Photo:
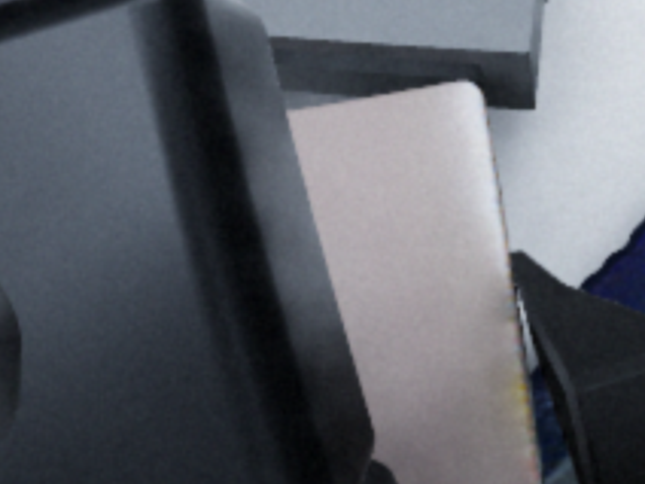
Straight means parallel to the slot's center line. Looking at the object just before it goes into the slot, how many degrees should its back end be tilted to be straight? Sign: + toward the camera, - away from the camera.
-6°
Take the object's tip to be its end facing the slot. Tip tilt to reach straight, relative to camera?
6° toward the camera.
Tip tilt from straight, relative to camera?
6° away from the camera.
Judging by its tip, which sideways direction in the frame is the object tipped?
Left
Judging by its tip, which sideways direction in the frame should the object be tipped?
Right
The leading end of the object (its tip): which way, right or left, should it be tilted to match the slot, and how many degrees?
Right, 15°
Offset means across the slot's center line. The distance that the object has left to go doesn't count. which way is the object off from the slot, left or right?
right
